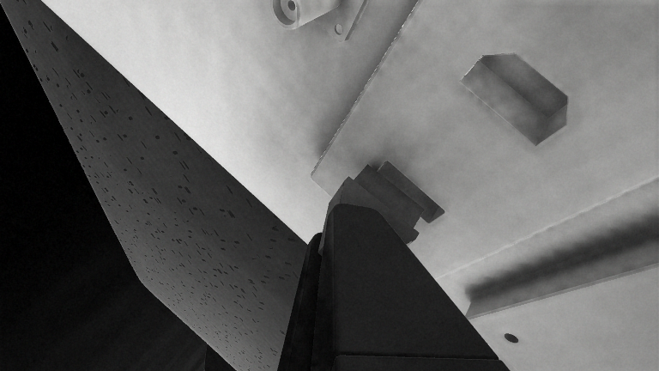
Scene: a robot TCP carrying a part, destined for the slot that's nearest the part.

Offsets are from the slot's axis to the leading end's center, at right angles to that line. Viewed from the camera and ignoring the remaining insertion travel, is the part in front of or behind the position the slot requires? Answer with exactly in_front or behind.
behind
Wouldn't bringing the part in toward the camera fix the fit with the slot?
Yes
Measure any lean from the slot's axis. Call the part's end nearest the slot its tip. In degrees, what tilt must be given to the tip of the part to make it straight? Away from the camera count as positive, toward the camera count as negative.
-6.2°
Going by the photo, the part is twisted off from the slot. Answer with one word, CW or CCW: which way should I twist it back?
CW
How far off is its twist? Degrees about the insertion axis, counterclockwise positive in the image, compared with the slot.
+2.9
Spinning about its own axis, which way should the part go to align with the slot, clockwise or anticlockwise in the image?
It should go clockwise.
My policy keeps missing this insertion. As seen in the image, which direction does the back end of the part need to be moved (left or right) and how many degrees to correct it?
Left, 1.9 degrees
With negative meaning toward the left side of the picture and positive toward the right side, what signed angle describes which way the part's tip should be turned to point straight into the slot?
+1.9°
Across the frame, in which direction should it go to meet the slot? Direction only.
right
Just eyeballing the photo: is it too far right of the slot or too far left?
It's too far left.
